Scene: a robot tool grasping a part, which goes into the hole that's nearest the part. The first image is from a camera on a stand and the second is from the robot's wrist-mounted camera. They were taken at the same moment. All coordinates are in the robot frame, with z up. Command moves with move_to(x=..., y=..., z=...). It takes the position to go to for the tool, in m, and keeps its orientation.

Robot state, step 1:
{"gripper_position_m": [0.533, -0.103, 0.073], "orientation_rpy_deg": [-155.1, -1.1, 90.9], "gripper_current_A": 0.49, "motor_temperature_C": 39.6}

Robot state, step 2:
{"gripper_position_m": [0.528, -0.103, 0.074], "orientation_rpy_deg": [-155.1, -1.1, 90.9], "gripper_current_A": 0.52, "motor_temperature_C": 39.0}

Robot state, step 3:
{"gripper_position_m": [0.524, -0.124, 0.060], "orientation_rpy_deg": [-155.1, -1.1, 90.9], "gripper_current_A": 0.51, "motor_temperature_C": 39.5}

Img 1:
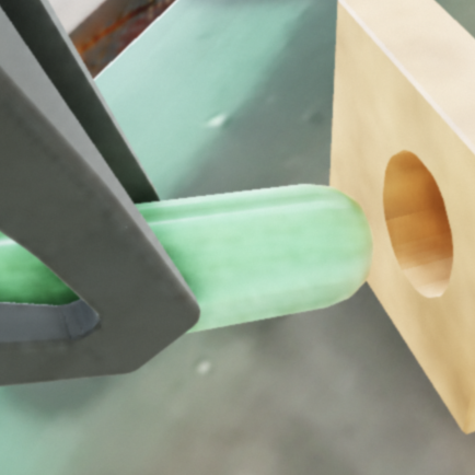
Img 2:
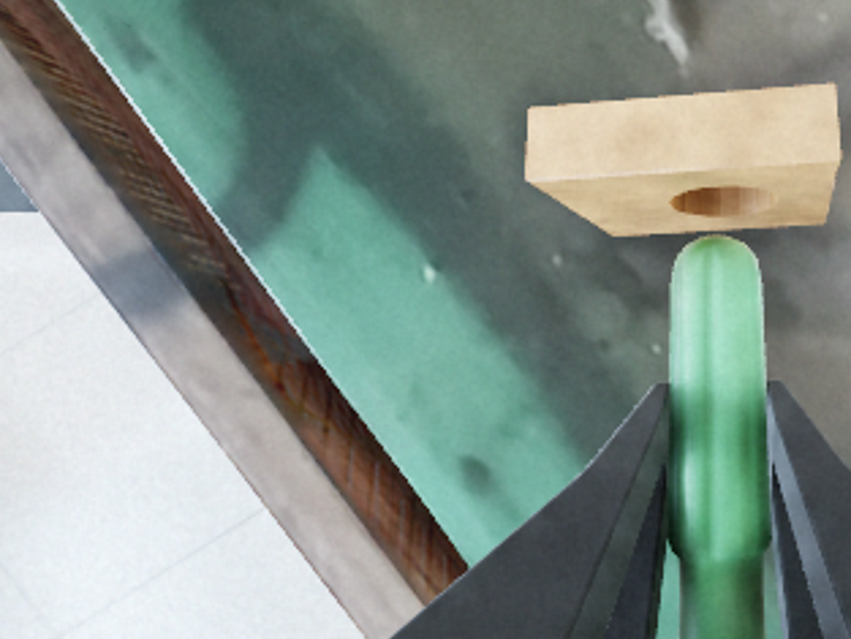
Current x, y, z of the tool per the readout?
[0.524, -0.124, 0.060]
